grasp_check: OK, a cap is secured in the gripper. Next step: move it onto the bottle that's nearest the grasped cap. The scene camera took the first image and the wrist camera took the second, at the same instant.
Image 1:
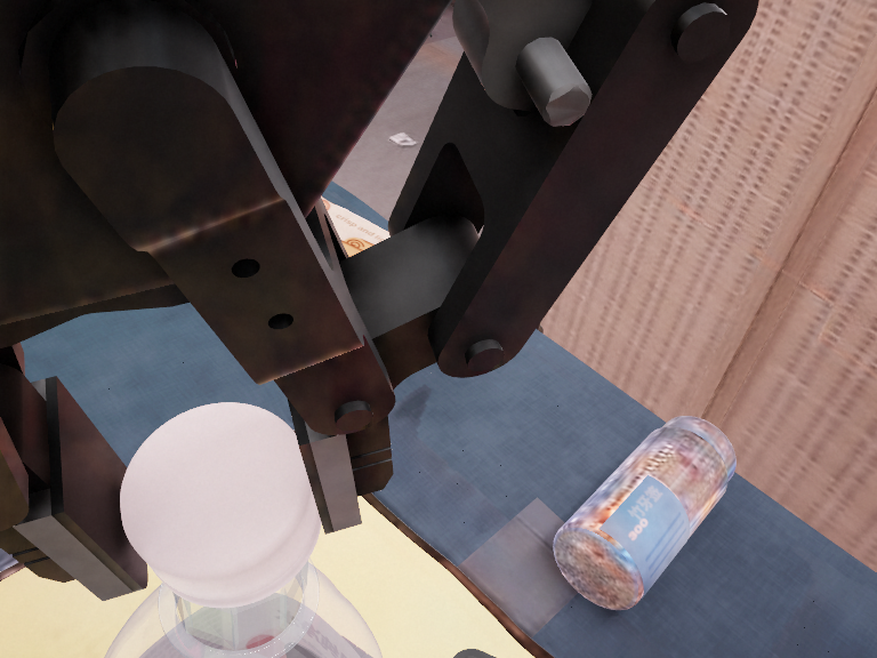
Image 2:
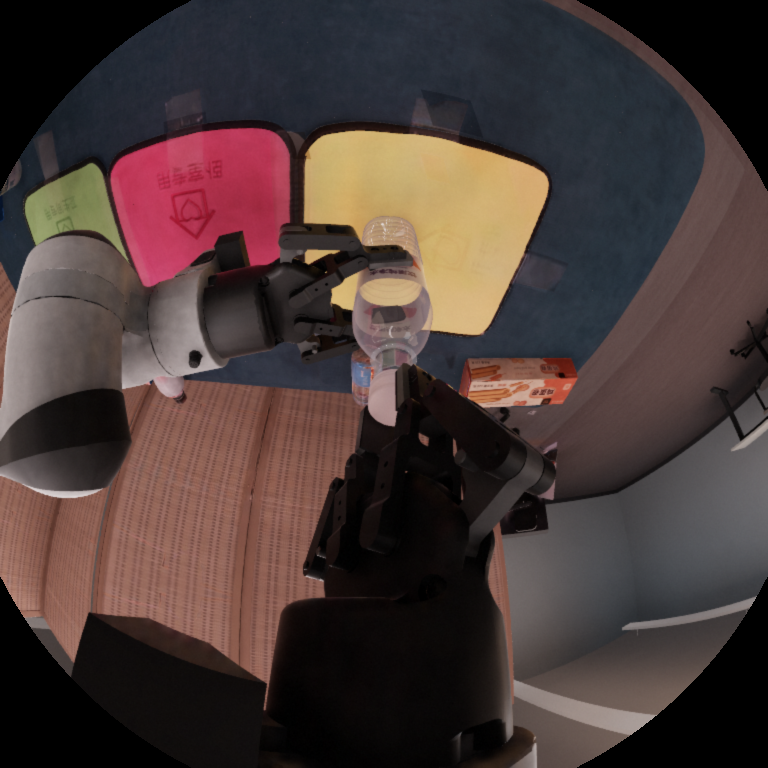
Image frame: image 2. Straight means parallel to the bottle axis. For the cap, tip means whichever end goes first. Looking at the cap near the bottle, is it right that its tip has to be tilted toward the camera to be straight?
Yes
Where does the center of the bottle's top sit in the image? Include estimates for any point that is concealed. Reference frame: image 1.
(238, 550)
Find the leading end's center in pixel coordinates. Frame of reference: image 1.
(235, 519)
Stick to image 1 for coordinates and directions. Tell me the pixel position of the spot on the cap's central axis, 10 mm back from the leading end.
(223, 498)
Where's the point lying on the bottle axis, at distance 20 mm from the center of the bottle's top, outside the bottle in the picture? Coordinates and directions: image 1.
(236, 486)
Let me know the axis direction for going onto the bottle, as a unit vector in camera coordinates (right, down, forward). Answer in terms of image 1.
[-0.14, 0.74, 0.66]
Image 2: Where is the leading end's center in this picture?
(394, 390)
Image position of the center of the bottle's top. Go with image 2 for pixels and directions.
(394, 378)
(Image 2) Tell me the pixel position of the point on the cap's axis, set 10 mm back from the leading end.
(394, 400)
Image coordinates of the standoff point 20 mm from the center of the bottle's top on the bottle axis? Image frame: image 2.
(394, 403)
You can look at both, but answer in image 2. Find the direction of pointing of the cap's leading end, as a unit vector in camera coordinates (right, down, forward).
[0.04, -0.58, 0.81]
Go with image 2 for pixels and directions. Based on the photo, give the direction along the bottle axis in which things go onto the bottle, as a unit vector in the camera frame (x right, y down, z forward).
[0.00, -0.79, 0.61]
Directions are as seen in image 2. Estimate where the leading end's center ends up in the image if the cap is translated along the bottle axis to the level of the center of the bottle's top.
(394, 377)
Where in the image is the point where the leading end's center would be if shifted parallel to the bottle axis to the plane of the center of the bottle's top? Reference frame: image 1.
(236, 549)
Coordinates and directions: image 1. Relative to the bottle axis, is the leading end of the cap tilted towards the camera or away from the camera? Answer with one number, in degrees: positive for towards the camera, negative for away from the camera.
-12
